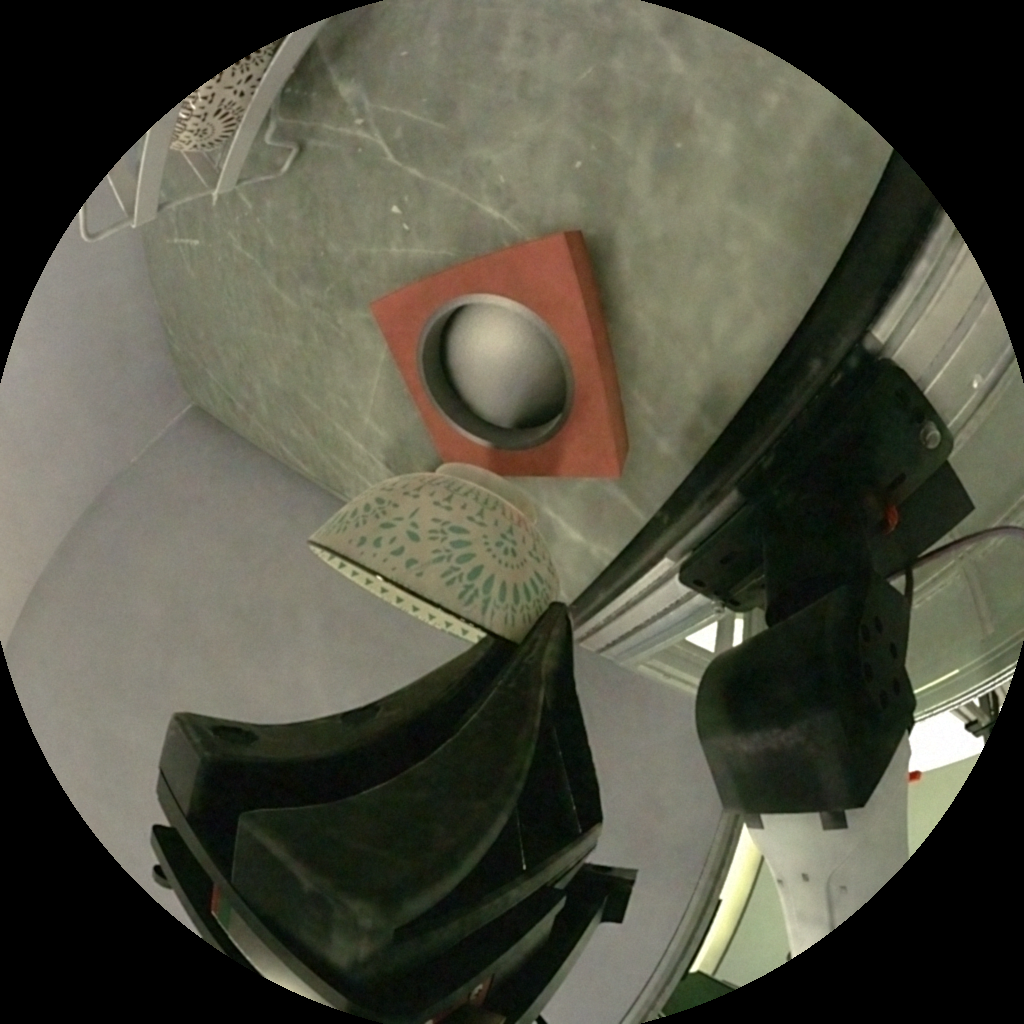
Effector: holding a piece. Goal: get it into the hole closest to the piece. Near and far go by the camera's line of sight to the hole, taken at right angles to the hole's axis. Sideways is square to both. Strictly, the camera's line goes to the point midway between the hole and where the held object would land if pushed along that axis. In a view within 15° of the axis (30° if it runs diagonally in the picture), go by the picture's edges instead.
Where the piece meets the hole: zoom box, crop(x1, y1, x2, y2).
crop(310, 210, 800, 700)
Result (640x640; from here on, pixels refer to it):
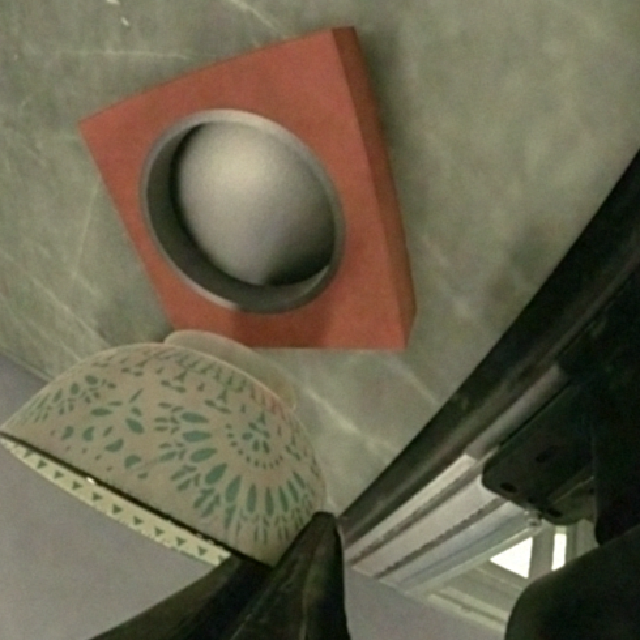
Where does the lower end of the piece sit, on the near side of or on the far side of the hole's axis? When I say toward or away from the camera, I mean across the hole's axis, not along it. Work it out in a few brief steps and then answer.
Leading end at (229, 375), hole at (233, 221)
Gap along the axis ≈ 41.0 mm
Pushed straight in, it lands at (272, 311)
Its miss has a component of 45.6 px to the far side
Scale that way ≈ 1.89 px/mm
Offset = 45.6 / 1.89 = 24.1 mm
Final answer: far side
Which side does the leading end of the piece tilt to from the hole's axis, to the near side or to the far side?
near side
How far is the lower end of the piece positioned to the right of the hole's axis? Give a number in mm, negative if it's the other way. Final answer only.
35.6
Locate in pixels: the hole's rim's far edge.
(191, 280)
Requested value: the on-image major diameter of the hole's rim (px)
206
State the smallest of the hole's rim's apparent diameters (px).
165
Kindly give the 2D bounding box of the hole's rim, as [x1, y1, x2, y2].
[146, 120, 335, 306]
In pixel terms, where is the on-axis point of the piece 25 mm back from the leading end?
(199, 433)
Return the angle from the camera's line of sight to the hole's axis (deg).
38
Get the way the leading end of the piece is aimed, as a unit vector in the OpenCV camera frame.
[0.39, -0.82, 0.41]
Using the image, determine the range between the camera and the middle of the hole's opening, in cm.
18.6 cm
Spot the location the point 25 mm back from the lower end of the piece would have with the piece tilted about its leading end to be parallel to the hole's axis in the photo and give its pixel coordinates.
(196, 424)
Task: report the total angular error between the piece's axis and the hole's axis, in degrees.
14
